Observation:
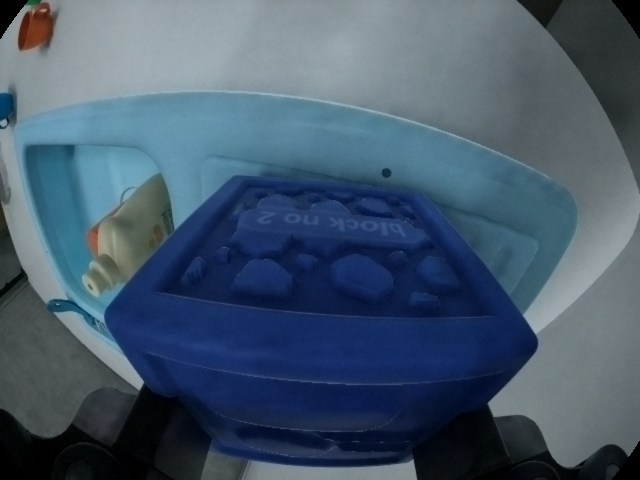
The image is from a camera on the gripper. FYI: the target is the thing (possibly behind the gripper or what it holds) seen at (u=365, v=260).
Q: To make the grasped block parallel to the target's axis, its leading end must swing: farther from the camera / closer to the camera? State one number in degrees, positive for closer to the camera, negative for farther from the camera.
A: 2
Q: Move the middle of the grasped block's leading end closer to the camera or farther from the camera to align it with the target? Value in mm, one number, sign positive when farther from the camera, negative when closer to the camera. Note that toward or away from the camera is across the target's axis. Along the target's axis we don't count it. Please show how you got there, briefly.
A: Leading end at (321, 263), target at (365, 260)
Gap along the axis ≈ 8.3 mm
Pushed straight on, it lands at (326, 249)
Its miss has a component of 3.6 px closer to the camera
Scale that way ≈ 2.46 px/mm
Offset = 3.6 / 2.46 = 1.5 mm
Answer: 1.5
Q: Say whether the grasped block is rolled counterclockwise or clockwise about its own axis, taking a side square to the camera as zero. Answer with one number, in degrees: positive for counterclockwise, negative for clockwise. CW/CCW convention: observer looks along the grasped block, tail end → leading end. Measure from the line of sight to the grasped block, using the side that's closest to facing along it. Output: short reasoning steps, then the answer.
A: Across its leading end, its midline runs from (237, 255) to (404, 269)
Square to the camera, that would run from (237, 259) to (405, 265)
So it's rolled about 4° clockwise
Answer: -4
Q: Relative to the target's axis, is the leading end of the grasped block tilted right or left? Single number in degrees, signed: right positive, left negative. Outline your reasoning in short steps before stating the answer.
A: Leading end at (321, 263)
50 mm back along its center line: (315, 423)
If it were straight, that would be at (268, 418)
The difference has a component of 47.3 px right
At about 5.65 px/mm, that's 47.3 / 5.65 = 8.4 mm
Its tail end leans asin(8.4 / 50) = 10° that way, so its leading end points left
Answer: -10
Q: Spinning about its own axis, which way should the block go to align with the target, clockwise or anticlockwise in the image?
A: It should go clockwise.
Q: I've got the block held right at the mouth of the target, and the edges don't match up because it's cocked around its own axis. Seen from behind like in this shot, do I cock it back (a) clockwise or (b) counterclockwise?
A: a
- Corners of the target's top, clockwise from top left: (198, 155), (545, 239), (481, 336), (207, 272)
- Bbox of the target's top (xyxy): [198, 155, 545, 336]
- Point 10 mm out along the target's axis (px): (363, 279)
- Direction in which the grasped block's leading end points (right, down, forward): [0.02, -0.49, 0.87]
